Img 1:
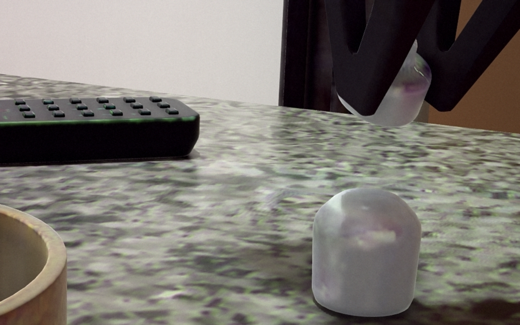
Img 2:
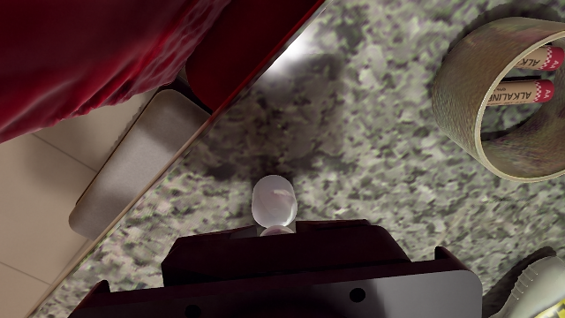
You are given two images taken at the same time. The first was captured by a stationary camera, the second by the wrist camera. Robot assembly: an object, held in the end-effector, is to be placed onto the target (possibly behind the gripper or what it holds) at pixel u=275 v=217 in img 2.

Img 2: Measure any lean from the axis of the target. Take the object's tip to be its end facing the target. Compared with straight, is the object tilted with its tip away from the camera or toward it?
It's tilted with its tip away from the camera.
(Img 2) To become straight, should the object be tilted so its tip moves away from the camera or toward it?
It should be tilted so its tip moves toward the camera.
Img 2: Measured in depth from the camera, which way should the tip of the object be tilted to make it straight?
Toward the camera
